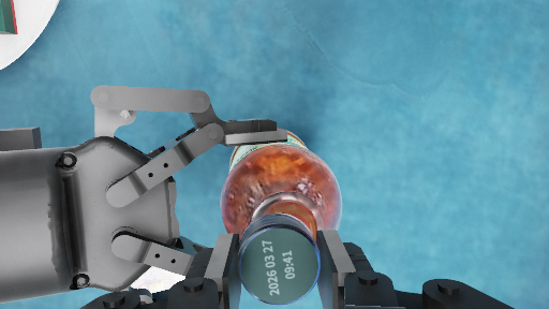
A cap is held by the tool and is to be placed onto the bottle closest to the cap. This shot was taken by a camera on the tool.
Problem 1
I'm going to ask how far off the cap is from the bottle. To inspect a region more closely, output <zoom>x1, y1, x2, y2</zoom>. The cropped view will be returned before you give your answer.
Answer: <zoom>210, 170, 340, 300</zoom>
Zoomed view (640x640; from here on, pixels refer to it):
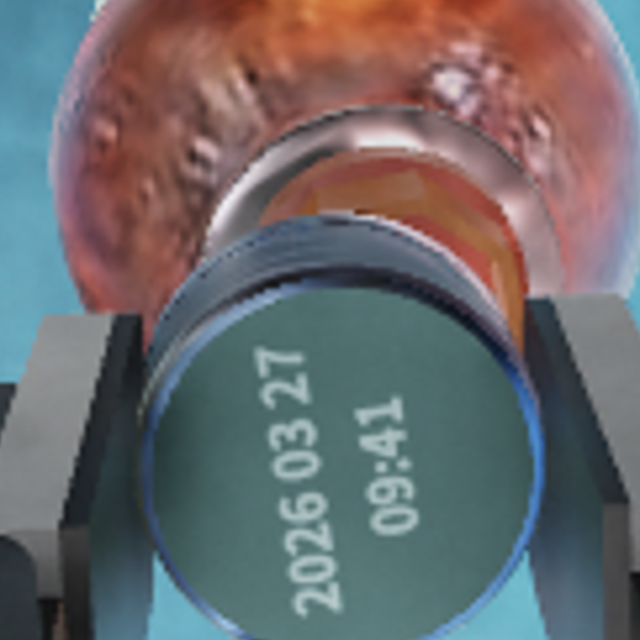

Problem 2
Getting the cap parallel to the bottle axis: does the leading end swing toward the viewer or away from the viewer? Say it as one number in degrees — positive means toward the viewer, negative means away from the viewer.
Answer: 1

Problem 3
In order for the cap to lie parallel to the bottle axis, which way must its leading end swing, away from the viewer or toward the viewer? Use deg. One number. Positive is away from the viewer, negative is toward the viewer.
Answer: -1

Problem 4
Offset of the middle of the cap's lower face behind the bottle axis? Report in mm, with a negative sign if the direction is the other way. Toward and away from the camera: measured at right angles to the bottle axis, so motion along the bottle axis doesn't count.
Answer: -3

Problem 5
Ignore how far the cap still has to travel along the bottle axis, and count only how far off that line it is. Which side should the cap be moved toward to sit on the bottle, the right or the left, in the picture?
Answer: right

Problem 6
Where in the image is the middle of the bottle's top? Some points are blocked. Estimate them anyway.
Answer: (397, 329)

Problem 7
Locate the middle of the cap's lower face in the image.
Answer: (332, 398)

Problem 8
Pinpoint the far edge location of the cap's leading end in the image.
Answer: (368, 577)

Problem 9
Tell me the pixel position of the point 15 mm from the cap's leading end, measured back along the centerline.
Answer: (342, 470)

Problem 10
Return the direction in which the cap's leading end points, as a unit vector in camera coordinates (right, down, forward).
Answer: [-0.04, -0.10, 0.99]

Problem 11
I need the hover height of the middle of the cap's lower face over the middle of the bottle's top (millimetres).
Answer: 21 mm

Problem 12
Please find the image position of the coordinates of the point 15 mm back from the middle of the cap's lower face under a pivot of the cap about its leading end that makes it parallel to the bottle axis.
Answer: (343, 475)

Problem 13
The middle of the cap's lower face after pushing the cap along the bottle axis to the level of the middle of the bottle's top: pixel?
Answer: (319, 314)

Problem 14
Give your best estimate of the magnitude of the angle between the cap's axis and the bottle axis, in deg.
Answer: 1°
